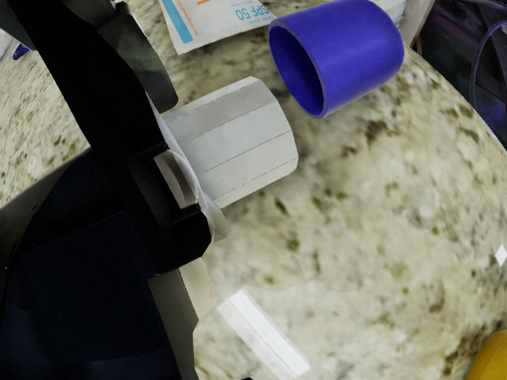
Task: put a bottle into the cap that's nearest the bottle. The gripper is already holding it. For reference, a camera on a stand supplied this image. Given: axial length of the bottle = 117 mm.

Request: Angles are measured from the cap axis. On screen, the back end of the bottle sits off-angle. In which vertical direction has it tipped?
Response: Up
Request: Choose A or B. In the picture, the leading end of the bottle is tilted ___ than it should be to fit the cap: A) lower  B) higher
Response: A
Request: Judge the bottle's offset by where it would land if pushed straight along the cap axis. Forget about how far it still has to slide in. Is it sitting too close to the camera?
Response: Yes
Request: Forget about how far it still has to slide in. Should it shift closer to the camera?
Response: No
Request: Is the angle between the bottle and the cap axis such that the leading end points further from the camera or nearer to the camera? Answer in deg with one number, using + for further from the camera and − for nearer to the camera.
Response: 7
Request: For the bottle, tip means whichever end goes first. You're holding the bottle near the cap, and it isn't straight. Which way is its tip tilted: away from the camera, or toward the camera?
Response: away
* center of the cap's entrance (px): (294, 71)
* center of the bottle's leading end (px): (270, 124)
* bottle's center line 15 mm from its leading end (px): (227, 145)
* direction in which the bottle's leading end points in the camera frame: [0.89, -0.46, 0.09]
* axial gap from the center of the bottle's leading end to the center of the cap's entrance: 17 mm
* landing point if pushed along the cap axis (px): (315, 101)
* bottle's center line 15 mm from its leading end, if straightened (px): (228, 147)
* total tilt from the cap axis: 7°
